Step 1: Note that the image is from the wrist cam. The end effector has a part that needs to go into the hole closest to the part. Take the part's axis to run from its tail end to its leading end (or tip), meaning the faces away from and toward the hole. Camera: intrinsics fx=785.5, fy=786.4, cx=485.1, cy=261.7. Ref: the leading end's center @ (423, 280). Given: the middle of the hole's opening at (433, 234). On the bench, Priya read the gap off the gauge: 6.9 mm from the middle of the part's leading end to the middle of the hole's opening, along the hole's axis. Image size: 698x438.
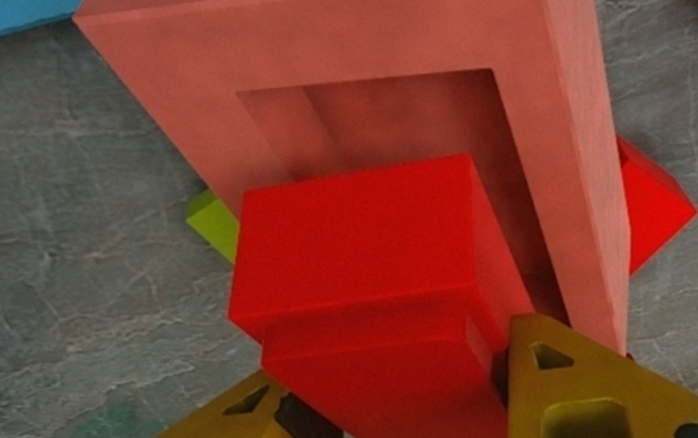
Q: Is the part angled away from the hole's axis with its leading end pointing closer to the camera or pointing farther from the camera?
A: closer
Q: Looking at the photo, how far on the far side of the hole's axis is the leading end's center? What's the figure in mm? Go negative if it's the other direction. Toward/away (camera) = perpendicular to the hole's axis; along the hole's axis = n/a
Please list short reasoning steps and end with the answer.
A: Leading end at (423, 280), hole at (433, 234)
Gap along the axis ≈ 6.9 mm
Pushed straight in, it lands at (430, 246)
Its miss has a component of 12.3 px farther from the camera
Scale that way ≈ 3.29 px/mm
Offset = 12.3 / 3.29 = 3.7 mm
Answer: 3.7
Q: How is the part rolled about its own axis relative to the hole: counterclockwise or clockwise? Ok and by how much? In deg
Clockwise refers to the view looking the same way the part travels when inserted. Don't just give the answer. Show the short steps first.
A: Across its leading end, its midline runs from (334, 292) to (516, 266)
Matched to the hole, that would run from (335, 293) to (516, 265)
So it's rolled about 1° clockwise
Answer: 1° clockwise
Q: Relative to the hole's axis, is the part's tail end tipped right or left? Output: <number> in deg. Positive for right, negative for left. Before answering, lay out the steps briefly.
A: Leading end at (423, 280)
20 mm back along its center line: (423, 395)
If it were straight, that would be at (400, 390)
The difference has a component of 23.6 px right
At about 6.54 px/mm, that's 23.6 / 6.54 = 3.6 mm
Its tail end leans asin(3.6 / 20) = 10° that way, so its leading end points left
Answer: 10
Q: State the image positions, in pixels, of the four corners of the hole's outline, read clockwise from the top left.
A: (233, 91), (492, 67), (574, 334), (397, 334)
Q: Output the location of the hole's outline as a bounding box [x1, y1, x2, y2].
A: [233, 67, 574, 334]
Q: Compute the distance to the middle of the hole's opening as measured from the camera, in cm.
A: 13.1 cm
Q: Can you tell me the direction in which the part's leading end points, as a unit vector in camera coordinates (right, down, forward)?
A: [-0.04, -0.87, 0.49]
